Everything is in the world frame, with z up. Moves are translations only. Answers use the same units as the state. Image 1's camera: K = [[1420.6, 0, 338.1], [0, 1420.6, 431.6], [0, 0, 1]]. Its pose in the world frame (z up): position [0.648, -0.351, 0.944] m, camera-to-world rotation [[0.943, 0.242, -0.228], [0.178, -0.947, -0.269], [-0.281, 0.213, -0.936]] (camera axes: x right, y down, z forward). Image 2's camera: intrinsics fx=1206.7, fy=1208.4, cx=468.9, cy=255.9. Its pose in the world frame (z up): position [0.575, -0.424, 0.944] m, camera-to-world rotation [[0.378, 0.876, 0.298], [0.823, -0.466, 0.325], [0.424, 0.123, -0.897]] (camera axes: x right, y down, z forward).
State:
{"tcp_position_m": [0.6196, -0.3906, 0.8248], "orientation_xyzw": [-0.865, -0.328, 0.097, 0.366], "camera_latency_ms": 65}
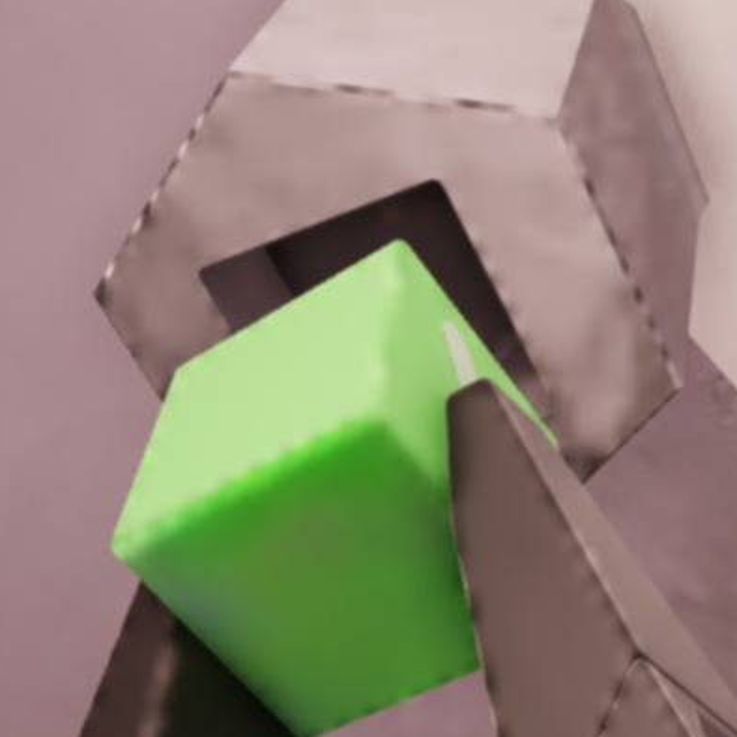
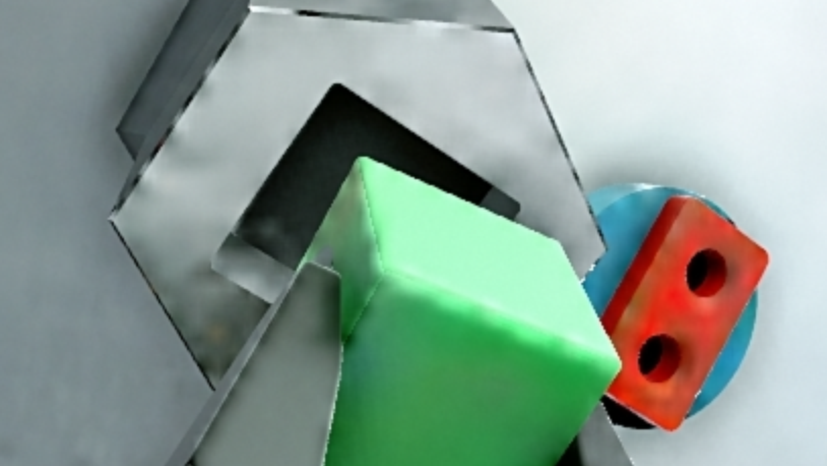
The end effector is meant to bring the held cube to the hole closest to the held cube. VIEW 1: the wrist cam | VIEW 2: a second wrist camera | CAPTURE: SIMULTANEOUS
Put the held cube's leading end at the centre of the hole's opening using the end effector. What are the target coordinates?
[0.6155, -0.3878, 0.8084]
